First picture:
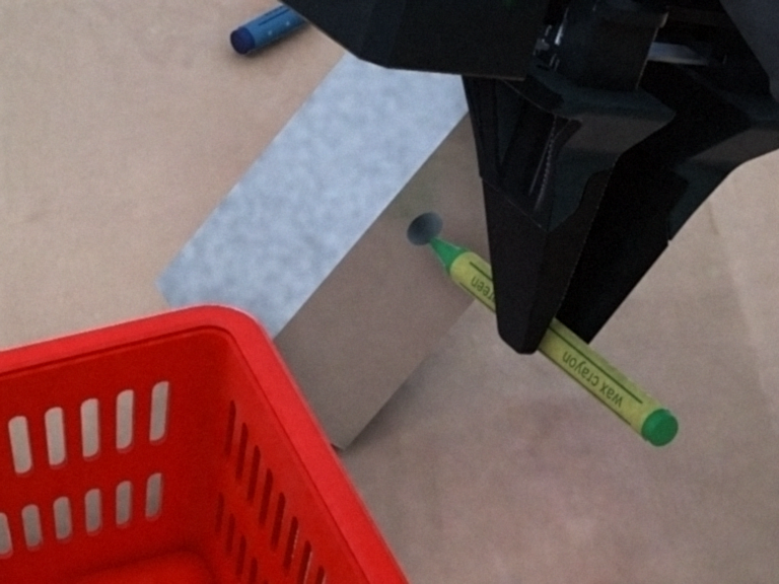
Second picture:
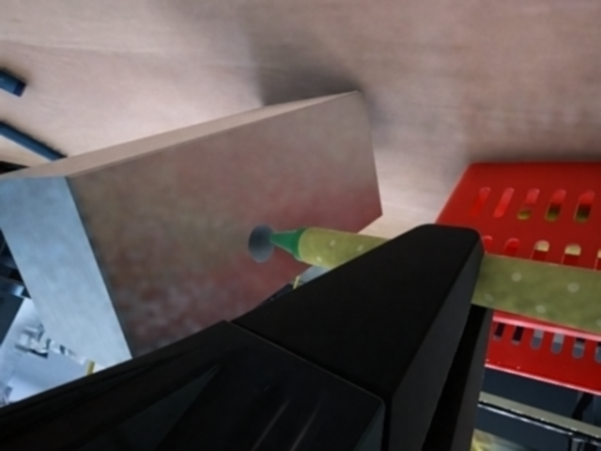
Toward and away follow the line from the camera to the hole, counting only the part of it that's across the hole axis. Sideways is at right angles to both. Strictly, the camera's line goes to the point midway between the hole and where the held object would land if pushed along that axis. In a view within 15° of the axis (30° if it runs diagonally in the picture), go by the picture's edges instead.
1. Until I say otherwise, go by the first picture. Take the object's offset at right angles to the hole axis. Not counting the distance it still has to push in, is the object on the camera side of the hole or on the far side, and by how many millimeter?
On the far side, 1.6 mm.

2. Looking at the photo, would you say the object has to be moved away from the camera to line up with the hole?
No

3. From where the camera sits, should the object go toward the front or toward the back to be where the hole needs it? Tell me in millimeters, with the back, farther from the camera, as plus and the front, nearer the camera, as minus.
-1.6 mm

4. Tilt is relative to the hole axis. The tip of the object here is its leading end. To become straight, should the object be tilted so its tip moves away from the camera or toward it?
It should be tilted so its tip moves toward the camera.

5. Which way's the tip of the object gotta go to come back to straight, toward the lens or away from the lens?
Toward

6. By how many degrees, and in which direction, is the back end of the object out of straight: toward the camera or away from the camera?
2.2°, toward the camera

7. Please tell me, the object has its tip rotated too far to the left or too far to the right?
Too far to the left.

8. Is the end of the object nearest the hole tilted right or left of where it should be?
left

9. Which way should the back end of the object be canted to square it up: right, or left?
It should be canted left.
